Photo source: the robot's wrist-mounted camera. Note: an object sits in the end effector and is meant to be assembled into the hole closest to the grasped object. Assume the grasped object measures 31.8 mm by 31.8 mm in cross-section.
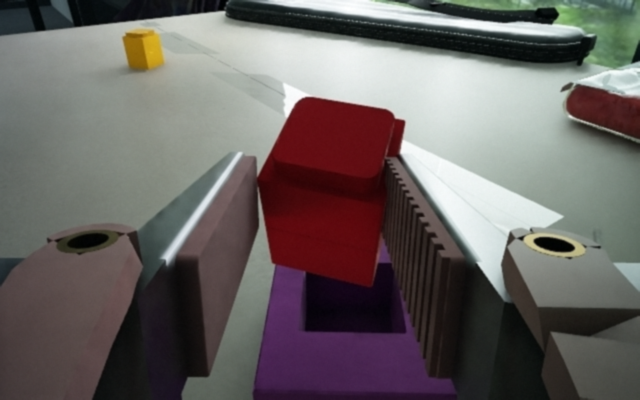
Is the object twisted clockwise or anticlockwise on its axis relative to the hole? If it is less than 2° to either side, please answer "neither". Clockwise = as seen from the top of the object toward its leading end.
clockwise
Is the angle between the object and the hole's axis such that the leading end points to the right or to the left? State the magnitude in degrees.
1° left
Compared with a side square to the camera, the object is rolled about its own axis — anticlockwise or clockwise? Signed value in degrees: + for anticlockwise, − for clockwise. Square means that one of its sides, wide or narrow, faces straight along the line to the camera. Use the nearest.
-14
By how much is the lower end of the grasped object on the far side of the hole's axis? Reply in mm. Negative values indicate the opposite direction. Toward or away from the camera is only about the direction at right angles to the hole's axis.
0
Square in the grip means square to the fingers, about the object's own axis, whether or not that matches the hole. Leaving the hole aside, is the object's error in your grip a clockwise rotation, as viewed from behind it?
Yes
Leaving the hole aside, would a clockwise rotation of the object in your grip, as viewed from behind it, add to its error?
Yes
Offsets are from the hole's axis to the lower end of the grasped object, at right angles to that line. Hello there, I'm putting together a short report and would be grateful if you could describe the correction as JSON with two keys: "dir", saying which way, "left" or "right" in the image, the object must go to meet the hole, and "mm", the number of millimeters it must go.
{"dir": "right", "mm": 6}
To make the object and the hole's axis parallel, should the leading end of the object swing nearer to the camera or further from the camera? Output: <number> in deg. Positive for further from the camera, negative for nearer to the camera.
-18
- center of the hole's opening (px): [350, 294]
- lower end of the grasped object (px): [333, 234]
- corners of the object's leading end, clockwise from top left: [301, 189], [390, 207], [371, 288], [271, 263]
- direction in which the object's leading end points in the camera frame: [0.01, 0.64, 0.77]
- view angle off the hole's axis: 46°
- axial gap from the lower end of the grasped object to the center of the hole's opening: 27 mm
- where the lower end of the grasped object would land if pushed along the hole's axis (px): [333, 294]
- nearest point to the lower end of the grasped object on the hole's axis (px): [353, 234]
